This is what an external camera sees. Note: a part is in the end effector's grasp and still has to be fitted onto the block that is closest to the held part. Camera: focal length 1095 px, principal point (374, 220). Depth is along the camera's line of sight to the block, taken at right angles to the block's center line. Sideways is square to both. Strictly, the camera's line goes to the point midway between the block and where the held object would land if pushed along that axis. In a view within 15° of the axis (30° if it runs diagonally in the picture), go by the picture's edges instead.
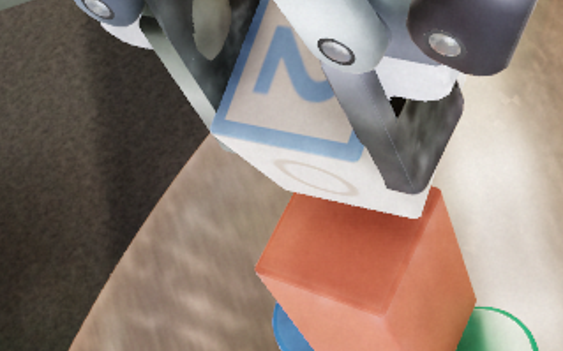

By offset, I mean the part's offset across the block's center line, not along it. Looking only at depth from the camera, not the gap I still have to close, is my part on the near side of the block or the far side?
It's on the far side.

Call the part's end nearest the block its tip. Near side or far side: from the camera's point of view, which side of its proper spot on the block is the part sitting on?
Far side

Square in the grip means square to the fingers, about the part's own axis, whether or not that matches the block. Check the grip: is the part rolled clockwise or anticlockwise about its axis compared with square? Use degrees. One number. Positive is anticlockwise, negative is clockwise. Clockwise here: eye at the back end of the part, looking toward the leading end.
1

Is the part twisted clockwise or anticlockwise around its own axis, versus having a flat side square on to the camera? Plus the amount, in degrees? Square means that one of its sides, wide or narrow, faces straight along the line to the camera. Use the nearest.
30 degrees anticlockwise

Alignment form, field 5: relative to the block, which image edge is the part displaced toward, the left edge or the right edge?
Right edge

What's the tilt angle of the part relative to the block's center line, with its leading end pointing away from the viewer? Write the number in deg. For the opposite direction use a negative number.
2

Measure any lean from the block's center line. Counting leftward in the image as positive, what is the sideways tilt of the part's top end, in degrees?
12°

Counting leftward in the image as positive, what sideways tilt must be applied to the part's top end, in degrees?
-12°

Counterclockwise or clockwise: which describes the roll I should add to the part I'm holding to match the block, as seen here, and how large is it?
Clockwise, 3°.

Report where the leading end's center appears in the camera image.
(375, 133)

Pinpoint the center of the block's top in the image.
(346, 228)

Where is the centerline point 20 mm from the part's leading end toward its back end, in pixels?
(333, 90)

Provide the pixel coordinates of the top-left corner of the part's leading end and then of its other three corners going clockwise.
(333, 52), (470, 73), (421, 221), (283, 190)

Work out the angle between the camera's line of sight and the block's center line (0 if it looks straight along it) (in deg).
29

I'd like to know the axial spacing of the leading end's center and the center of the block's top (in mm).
13

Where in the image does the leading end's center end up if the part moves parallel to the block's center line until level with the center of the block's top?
(388, 165)
